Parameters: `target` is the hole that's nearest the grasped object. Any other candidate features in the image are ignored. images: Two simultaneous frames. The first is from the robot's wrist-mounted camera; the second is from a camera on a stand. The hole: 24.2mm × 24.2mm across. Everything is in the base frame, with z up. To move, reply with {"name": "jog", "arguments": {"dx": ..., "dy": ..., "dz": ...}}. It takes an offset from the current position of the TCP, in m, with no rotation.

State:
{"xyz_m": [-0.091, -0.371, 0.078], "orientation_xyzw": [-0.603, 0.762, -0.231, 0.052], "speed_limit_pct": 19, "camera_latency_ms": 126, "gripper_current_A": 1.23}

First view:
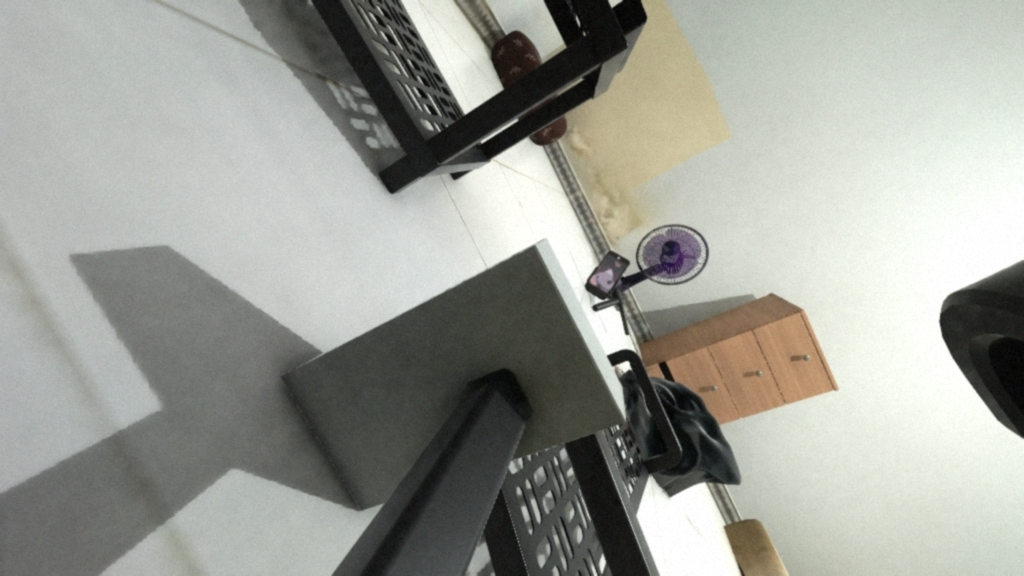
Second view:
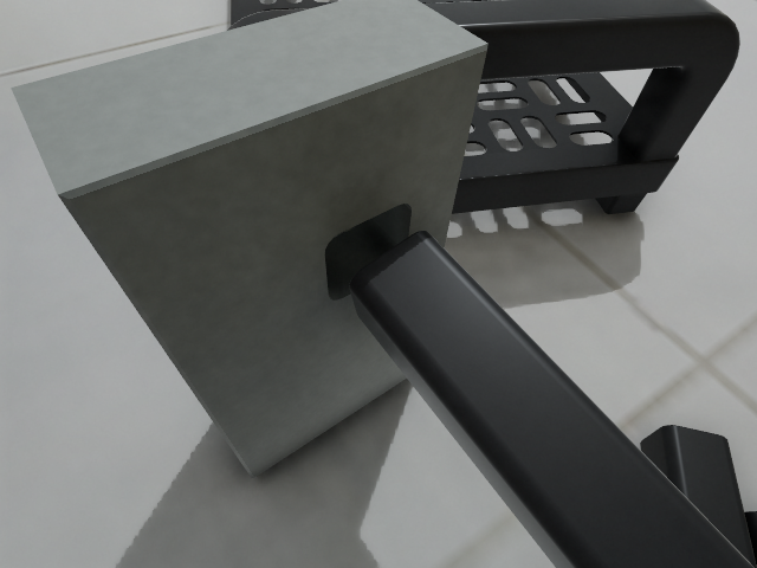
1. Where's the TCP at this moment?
[-0.091, -0.371, 0.078]
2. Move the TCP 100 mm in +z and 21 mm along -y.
{"name": "jog", "arguments": {"dx": 0.000, "dy": -0.021, "dz": 0.100}}
